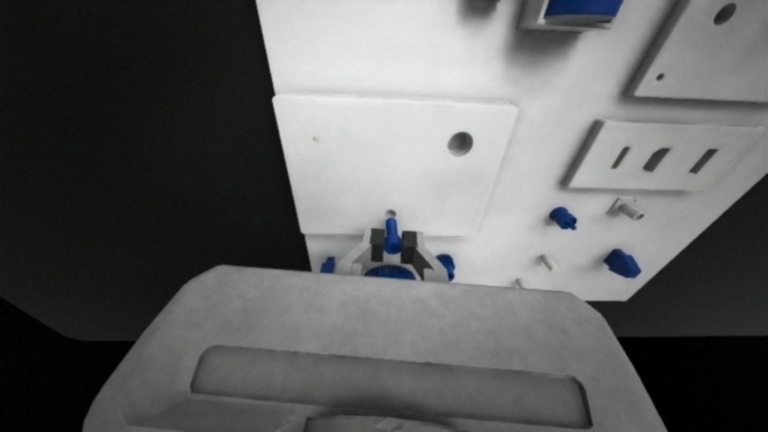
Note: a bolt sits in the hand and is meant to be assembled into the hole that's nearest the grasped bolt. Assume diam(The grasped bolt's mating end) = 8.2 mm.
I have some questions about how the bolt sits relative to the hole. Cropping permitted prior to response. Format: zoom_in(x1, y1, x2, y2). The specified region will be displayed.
zoom_in(340, 170, 440, 270)
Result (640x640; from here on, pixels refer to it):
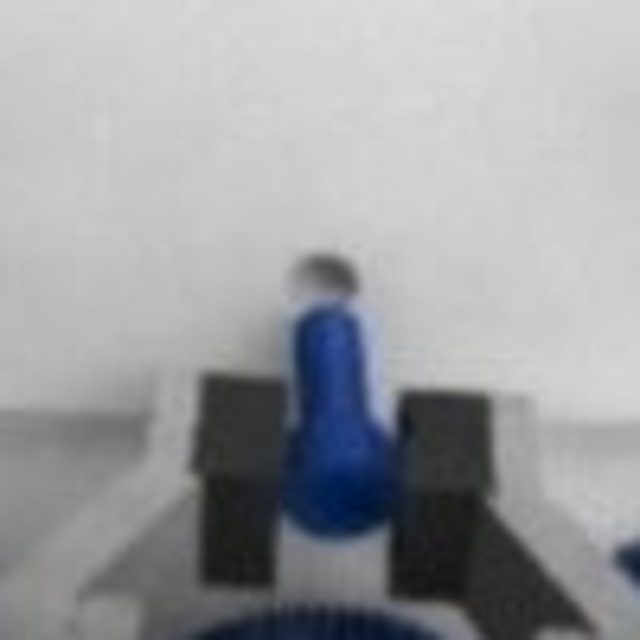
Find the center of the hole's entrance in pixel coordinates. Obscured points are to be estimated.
[321, 285]
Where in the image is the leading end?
[327, 331]
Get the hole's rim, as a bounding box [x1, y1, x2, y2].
[285, 256, 357, 314]
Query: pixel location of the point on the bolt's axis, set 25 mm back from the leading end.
[338, 483]
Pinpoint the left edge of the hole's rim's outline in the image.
[285, 288]
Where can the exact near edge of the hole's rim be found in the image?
[319, 256]
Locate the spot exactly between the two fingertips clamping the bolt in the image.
[341, 414]
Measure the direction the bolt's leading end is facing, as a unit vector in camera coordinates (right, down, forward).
[-0.02, -0.64, 0.77]
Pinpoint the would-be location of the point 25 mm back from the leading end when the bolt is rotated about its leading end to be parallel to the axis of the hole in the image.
[338, 470]
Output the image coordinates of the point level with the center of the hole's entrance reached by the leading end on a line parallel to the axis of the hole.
[324, 286]
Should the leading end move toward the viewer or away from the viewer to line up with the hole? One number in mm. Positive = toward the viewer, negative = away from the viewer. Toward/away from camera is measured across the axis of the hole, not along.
0
